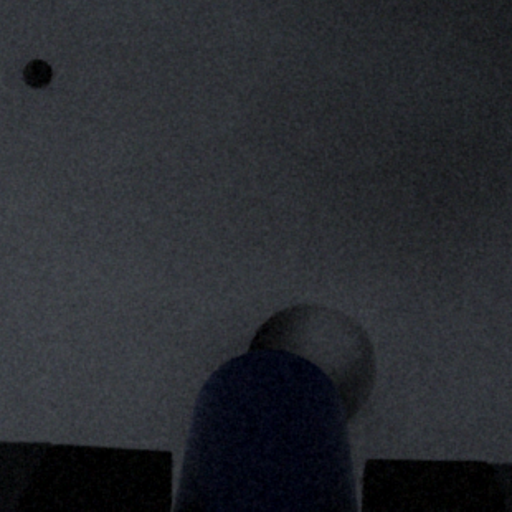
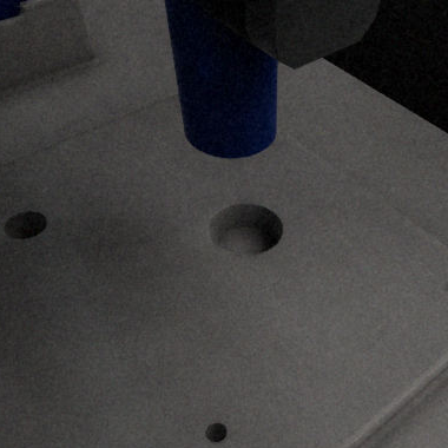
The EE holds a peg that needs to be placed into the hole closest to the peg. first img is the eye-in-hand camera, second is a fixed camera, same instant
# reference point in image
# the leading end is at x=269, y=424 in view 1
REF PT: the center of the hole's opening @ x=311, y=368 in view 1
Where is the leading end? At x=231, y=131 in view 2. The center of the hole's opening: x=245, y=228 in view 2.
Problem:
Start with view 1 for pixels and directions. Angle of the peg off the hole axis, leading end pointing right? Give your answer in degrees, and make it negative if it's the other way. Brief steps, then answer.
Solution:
Leading end at x=269, y=424
10 mm back along its center line: x=267, y=473
If it were straight, that would be at x=268, y=474
The difference has a component of 1.1 px left
At about 10.68 px/mm, that's 1.1 / 10.68 = 0.1 mm
Its tail end leans asin(0.1 / 10) = 1° that way, so its leading end points right
Final answer: 1

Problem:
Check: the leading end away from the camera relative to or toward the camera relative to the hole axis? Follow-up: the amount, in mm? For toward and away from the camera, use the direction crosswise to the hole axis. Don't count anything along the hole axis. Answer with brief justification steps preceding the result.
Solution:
View 1: leading end at x=269, y=424, hole at x=311, y=368
View 2: leading end at x=231, y=131, hole at x=245, y=228
Let g be the gap along the axis, d the offset away from view 1's camera, and s the offset to the right in view 1
s ≈ -5.2 mm
In view 1 it looks 5.0 mm out along the axis: 0.39 g + 0.92 d + 0.04 s = 5.0
In view 2 it looks 16.3 mm out along the axis: 0.75 g + 0.44 d + 0.5 s = 16.3
Solving: g = 29.1 mm, d = -6.7 mm
Final answer: Toward, 6.7 mm

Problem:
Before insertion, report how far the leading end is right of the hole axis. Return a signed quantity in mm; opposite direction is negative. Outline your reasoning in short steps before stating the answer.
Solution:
Leading end at x=269, y=424, hole at x=311, y=368
Gap along the axis ≈ 29.3 mm
Pushed straight in, it lands at x=270, y=319
Its miss has a component of 39.2 px left
Scale that way ≈ 7.61 px/mm
Offset = 39.2 / 7.61 = 5.2 mm
Final answer: -5.2

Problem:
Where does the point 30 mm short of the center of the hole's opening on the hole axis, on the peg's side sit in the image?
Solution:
x=321, y=489

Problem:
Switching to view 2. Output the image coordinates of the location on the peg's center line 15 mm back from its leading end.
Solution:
x=224, y=39

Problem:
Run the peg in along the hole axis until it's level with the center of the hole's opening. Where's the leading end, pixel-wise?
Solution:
x=239, y=253

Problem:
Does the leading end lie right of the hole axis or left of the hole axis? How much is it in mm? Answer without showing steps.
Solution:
Left, 1.7 mm

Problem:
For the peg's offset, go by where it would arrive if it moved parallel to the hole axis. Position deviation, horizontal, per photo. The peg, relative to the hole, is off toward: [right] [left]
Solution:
Left
